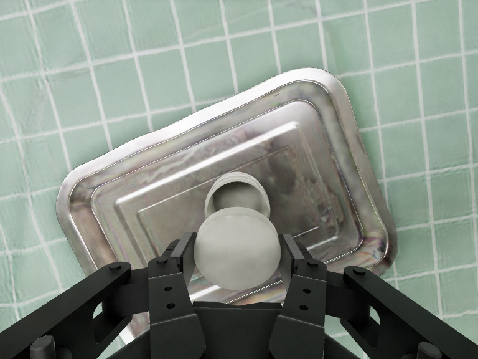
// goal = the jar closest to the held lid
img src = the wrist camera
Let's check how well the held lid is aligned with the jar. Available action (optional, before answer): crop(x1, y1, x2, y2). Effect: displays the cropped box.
crop(120, 140, 330, 350)
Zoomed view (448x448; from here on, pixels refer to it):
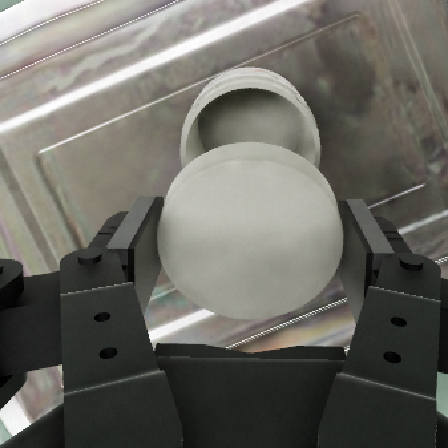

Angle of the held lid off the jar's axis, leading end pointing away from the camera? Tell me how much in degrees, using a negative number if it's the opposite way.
-11

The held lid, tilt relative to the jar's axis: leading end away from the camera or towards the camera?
towards

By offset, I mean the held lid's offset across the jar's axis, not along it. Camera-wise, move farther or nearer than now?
Nearer

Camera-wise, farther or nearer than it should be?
Farther

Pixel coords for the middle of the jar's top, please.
[250, 152]

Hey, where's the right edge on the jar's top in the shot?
[321, 150]

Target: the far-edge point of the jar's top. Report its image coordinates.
[252, 220]

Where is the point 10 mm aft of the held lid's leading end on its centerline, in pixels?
[250, 241]

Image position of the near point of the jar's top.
[248, 81]

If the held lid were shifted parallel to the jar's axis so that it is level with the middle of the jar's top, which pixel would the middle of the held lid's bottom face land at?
[250, 206]
